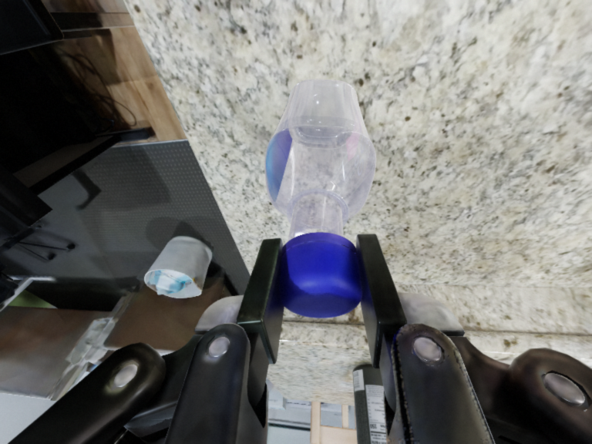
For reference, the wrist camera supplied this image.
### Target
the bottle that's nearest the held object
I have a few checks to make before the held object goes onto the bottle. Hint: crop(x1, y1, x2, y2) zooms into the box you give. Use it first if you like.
crop(230, 180, 380, 330)
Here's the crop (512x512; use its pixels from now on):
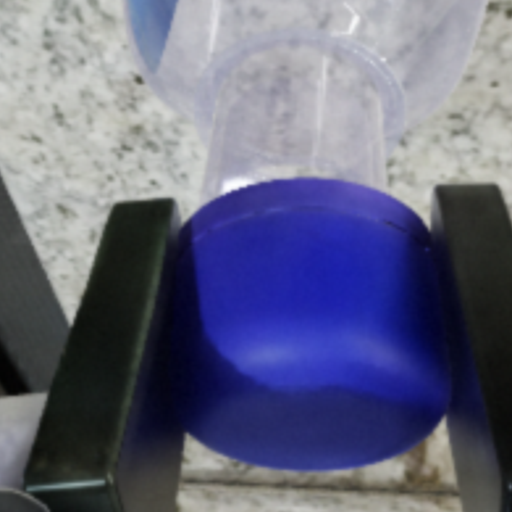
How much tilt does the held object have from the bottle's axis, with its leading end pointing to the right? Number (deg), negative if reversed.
-4
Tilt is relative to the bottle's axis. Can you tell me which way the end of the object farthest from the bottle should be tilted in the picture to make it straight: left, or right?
Left
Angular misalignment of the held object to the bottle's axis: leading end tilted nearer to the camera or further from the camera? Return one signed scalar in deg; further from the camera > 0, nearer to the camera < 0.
-4
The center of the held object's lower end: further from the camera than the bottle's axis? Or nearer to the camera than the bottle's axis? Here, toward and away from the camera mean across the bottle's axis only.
nearer
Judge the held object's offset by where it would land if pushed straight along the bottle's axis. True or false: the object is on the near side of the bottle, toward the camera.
True
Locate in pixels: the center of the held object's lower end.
(302, 259)
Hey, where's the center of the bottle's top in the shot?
(292, 222)
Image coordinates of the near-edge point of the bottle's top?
(294, 153)
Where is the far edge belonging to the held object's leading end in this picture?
(297, 324)
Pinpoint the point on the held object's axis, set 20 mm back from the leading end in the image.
(307, 426)
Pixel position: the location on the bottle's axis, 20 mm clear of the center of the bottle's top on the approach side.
(284, 357)
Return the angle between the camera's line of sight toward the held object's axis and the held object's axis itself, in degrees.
56°
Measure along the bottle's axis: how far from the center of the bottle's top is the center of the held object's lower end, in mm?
9.7 mm
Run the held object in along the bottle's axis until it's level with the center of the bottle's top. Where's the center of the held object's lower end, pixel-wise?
(304, 198)
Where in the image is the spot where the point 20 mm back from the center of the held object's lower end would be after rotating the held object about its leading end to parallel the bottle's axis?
(295, 419)
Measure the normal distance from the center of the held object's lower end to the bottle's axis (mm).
5.1 mm
